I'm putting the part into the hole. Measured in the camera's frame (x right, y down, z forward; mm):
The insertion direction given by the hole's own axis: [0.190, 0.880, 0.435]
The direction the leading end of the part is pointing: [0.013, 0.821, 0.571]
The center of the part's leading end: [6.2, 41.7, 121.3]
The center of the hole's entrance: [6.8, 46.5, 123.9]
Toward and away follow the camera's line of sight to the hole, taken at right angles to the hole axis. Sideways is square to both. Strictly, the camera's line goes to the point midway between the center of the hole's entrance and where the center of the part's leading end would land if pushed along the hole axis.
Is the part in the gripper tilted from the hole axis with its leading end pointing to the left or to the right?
left
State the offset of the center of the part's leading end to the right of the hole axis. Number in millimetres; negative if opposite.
0.4
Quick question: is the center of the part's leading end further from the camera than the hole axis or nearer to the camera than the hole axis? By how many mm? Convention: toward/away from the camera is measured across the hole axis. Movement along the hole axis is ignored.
0.3 mm nearer
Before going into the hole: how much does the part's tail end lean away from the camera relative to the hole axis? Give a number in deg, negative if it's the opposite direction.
-10
